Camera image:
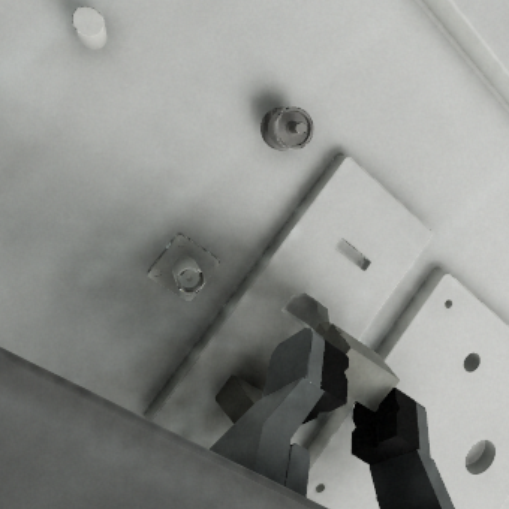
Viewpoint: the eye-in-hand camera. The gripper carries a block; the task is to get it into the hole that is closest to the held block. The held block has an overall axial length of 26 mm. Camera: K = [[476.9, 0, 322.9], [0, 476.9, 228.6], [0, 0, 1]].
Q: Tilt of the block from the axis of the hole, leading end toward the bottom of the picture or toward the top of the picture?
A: up
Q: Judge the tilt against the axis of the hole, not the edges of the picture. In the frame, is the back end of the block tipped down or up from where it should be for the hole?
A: down
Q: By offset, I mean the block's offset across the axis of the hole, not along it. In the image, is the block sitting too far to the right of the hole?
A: Yes
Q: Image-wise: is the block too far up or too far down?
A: Too far down
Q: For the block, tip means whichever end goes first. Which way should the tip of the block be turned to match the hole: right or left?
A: Left
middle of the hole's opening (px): [308, 312]
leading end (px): [334, 339]
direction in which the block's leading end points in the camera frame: [-0.31, -0.25, 0.92]
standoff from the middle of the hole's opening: 15.5 mm
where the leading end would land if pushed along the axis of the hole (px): [317, 323]
